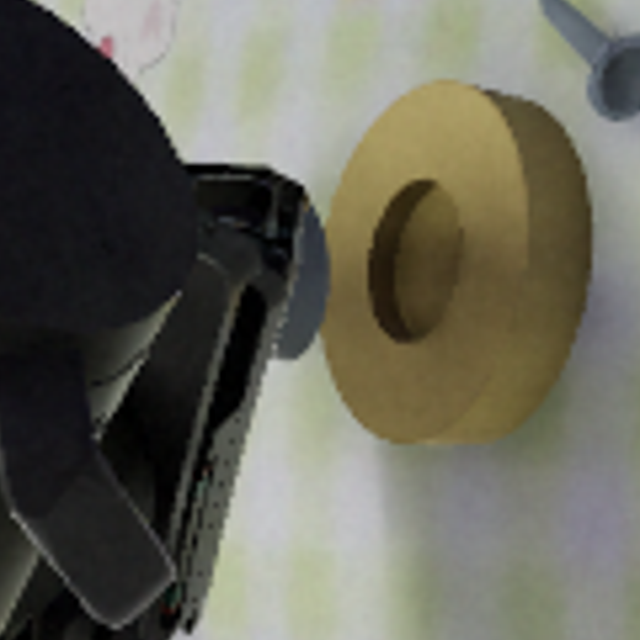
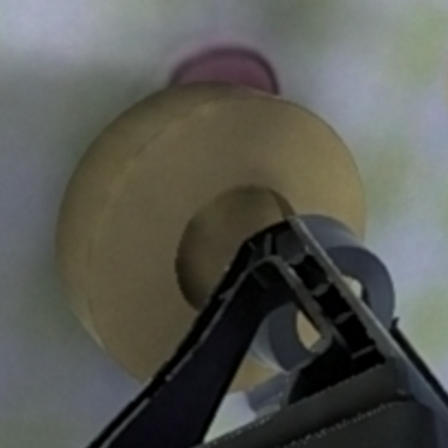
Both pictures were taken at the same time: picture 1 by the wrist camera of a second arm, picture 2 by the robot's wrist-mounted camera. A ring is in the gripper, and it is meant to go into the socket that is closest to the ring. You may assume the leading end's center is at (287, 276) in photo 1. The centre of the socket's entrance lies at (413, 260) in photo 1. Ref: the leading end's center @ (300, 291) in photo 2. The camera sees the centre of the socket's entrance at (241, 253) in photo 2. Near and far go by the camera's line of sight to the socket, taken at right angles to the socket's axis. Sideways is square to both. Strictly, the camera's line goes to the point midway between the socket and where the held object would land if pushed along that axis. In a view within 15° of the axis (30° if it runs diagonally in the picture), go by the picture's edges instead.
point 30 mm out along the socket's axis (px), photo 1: (318, 247)
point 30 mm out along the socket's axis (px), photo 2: (304, 295)
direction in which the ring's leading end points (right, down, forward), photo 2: [-0.48, -0.25, 0.84]
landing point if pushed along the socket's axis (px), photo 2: (222, 240)
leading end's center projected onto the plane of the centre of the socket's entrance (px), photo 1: (403, 289)
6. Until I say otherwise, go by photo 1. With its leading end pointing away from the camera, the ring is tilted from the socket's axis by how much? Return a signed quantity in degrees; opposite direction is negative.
-1
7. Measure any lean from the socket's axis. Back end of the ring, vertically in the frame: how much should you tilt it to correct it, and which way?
7°, up
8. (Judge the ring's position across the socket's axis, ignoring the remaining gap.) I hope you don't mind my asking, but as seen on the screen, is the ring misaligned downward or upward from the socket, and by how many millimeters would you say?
Downward, 6.7 mm
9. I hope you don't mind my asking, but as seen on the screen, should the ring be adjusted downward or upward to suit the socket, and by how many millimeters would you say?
Upward, 6.7 mm
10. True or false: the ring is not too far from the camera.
False
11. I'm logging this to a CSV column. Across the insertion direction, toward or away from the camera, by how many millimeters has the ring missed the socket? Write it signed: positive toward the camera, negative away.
-2.1
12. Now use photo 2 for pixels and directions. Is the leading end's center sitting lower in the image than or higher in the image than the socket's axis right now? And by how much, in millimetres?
higher, 0.2 mm
